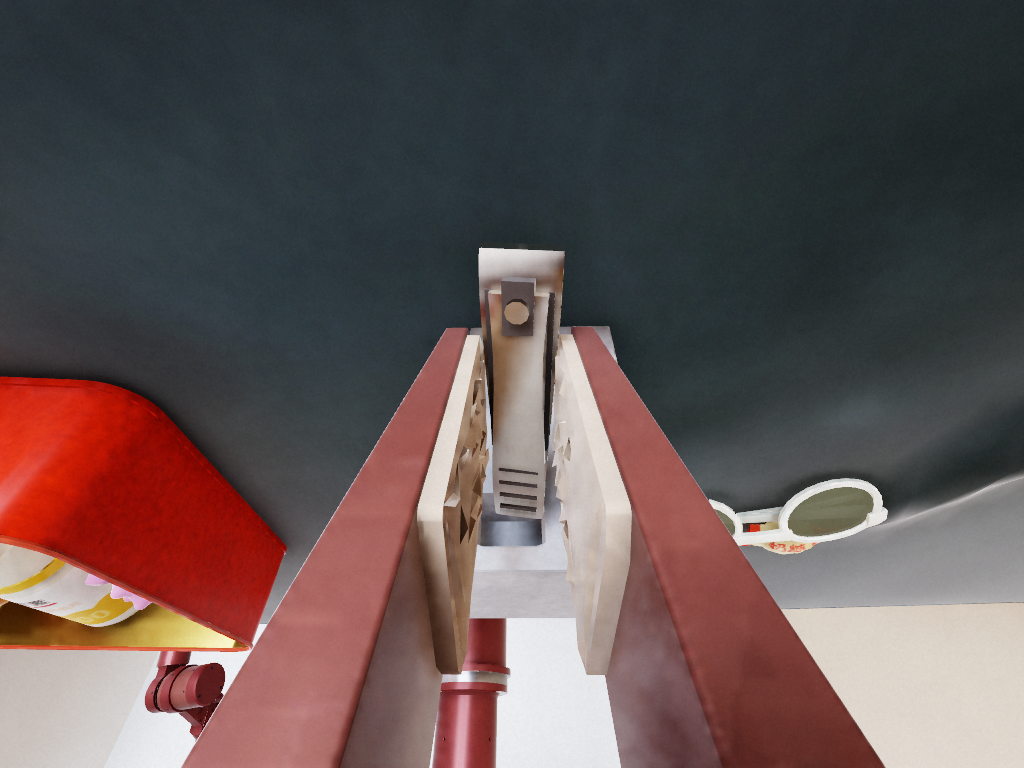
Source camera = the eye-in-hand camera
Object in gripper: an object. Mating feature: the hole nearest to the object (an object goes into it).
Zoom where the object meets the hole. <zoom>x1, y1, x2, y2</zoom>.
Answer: <zoom>410, 370, 640, 600</zoom>
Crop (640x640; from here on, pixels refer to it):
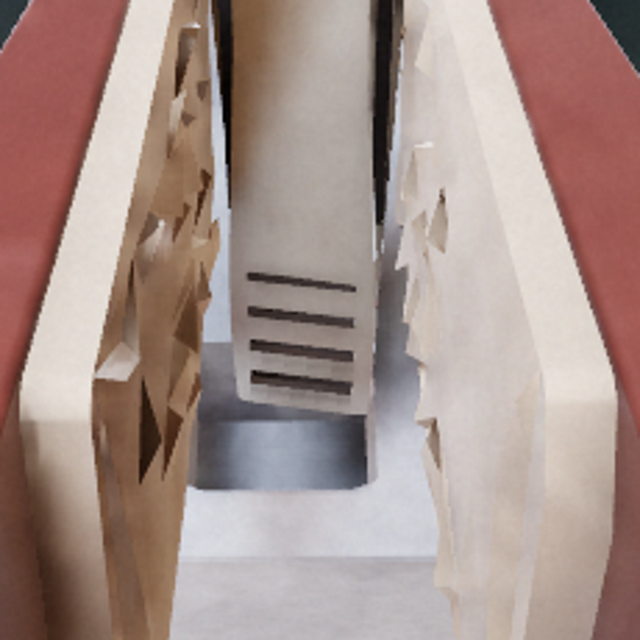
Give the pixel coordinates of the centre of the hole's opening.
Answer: (277, 412)
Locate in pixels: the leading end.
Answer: (307, 383)
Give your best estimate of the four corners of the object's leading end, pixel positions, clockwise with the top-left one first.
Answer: (253, 344), (374, 359), (366, 425), (238, 409)
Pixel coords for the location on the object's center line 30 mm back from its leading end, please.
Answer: (308, 68)
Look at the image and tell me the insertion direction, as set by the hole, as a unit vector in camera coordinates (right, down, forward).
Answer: [0.02, 0.66, 0.75]
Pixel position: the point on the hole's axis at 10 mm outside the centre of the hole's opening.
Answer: (273, 354)
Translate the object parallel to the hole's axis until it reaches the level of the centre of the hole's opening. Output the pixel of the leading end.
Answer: (308, 408)
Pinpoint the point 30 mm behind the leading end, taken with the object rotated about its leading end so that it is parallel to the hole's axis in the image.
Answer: (305, 147)
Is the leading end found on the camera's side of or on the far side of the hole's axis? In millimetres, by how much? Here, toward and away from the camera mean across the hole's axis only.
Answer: far side, 0.3 mm
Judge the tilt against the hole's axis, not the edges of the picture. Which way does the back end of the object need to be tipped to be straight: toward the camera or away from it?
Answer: The back end needs to be tipped toward the camera.
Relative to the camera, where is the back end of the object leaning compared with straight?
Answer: Away from the camera
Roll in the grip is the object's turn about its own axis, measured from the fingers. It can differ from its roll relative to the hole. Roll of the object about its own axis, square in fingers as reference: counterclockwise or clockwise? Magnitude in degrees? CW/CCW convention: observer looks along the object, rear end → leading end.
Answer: clockwise, 8.6°
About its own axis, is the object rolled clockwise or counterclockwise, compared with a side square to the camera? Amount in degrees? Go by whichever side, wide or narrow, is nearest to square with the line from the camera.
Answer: clockwise, 7.9°
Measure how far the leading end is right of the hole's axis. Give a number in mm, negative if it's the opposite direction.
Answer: 2.4
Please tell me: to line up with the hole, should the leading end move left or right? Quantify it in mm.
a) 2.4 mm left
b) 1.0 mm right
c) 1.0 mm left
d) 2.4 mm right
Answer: a
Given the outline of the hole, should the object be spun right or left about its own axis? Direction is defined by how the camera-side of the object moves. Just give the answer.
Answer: right
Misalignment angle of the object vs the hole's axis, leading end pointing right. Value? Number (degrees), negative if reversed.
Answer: -0.8
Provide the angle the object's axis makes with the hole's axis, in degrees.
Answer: 12.1°
